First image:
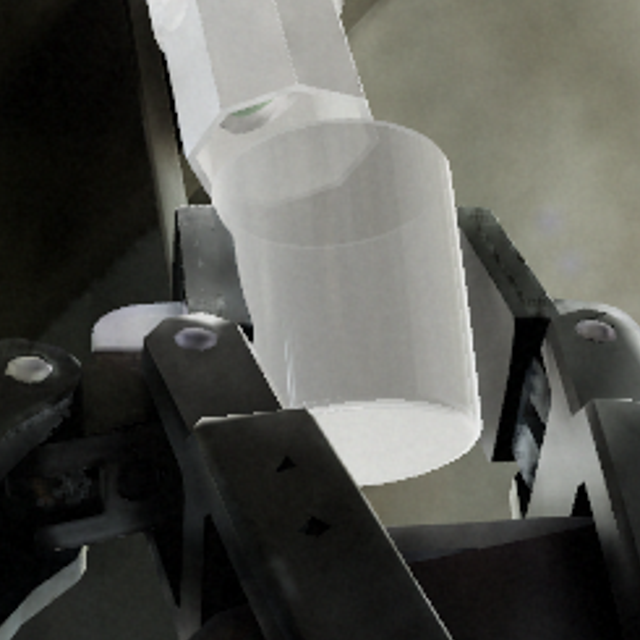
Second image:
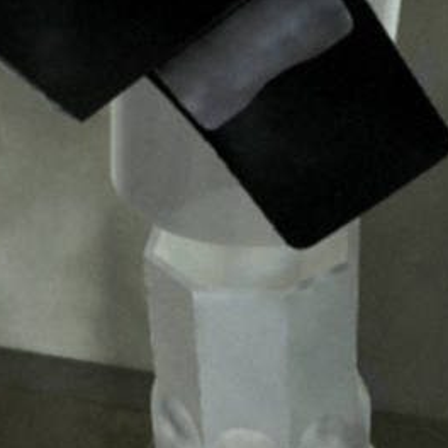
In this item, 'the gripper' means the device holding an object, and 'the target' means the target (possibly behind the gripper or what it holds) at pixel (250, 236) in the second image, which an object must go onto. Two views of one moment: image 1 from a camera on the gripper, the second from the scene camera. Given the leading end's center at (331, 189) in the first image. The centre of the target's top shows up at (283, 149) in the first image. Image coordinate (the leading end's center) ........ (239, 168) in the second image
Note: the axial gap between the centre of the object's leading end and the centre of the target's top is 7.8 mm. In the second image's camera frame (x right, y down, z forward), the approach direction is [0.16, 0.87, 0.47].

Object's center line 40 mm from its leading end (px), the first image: (357, 444)
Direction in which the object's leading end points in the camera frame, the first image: [-0.02, -0.84, 0.54]
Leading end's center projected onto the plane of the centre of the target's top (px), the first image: (319, 148)
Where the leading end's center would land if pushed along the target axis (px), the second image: (241, 216)
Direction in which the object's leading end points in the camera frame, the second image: [0.09, 0.81, 0.57]
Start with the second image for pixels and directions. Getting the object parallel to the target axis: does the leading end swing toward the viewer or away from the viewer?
Toward
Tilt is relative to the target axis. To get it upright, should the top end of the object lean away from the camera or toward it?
away
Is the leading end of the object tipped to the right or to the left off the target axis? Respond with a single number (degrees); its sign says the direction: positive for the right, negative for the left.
-5
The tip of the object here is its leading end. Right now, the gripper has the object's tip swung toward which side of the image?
Left
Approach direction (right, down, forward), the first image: [-0.14, -0.80, 0.58]
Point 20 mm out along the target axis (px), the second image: (245, 103)
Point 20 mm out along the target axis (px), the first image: (311, 260)
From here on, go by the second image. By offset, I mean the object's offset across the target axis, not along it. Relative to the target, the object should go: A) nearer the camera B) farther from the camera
A
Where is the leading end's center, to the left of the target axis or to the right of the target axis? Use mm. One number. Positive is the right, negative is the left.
-1
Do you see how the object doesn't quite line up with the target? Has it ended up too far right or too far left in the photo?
It's ended up too far left.
